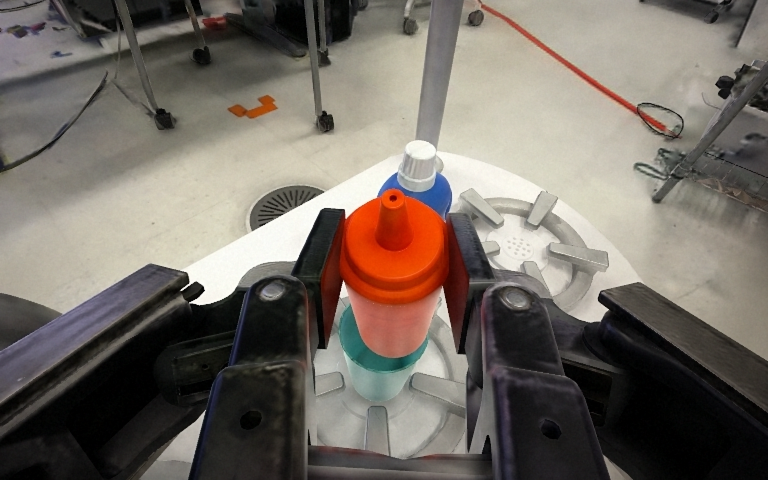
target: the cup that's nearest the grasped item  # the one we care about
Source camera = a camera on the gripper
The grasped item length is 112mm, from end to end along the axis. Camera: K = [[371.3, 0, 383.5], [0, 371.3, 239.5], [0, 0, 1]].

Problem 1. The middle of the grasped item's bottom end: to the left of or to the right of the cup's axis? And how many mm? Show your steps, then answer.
Lower end at (393, 322), cup at (384, 328)
Gap along the axis ≈ 15.5 mm
Pushed straight in, it lands at (391, 335)
Its miss has a component of 8.1 px to the right
Scale that way ≈ 1.87 px/mm
Offset = 8.1 / 1.87 = 4.3 mm
So: 4.3 mm right
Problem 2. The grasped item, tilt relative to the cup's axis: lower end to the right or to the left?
right
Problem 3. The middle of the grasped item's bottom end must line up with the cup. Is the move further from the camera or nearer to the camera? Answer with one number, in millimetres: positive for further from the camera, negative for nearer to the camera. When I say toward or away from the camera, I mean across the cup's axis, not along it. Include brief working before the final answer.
Lower end at (393, 322), cup at (384, 328)
Gap along the axis ≈ 15.5 mm
Pushed straight in, it lands at (391, 335)
Its miss has a component of 6.7 px nearer to the camera
Scale that way ≈ 1.73 px/mm
Offset = 6.7 / 1.73 = 3.9 mm
So: 3.9
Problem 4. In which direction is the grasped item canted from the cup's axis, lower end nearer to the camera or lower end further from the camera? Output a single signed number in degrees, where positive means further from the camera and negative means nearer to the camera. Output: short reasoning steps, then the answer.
If it were straight, the grasped item would be seen about 28° from end-on
It's seen about 15° from end-on
Its back end leans 28 - 15 = 13° nearer to the camera, so its lower end points further from the camera
So: 13
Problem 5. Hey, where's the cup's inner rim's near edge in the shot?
(377, 370)
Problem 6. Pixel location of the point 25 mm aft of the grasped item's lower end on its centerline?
(393, 307)
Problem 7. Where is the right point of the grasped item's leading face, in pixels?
(428, 326)
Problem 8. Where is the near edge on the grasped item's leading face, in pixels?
(388, 358)
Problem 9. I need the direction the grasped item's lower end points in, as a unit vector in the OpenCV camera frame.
[0.02, 0.46, 0.89]
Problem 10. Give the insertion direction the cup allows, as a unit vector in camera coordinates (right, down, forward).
[-0.05, 0.64, 0.77]
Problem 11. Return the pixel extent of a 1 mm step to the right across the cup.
1.9
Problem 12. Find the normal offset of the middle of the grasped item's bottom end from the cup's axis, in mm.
5.8
